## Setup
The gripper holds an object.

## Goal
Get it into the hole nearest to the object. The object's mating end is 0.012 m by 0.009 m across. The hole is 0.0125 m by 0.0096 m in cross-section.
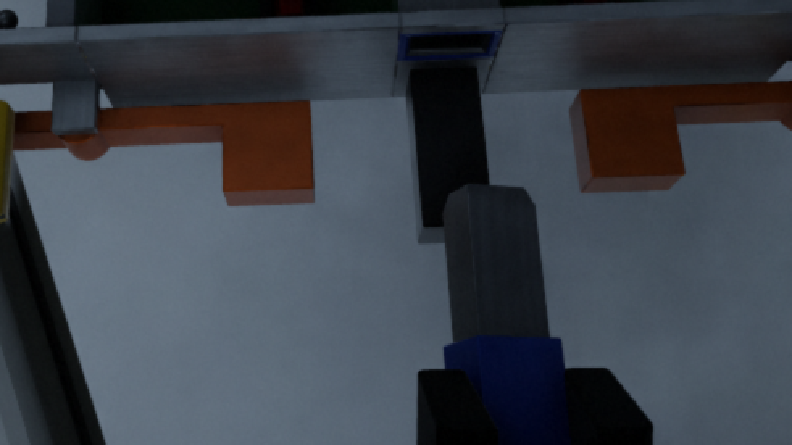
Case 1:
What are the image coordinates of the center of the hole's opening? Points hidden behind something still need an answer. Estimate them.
x=448, y=46
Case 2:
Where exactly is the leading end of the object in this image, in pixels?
x=486, y=190
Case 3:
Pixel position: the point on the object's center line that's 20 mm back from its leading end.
x=499, y=320
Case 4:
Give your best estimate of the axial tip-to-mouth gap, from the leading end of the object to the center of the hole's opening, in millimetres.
25.3
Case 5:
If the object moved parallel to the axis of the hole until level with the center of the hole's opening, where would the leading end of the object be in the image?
x=471, y=40
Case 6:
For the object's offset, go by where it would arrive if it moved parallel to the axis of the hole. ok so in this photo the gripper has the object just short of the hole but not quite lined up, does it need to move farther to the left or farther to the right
farther to the left
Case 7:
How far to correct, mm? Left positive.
3.9 mm
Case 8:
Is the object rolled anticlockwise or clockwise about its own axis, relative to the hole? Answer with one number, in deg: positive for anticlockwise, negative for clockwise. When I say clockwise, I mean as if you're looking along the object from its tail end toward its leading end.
-21
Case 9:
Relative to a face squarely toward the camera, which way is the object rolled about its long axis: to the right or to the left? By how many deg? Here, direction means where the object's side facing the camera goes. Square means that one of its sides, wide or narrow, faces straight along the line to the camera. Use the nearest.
28 degrees right
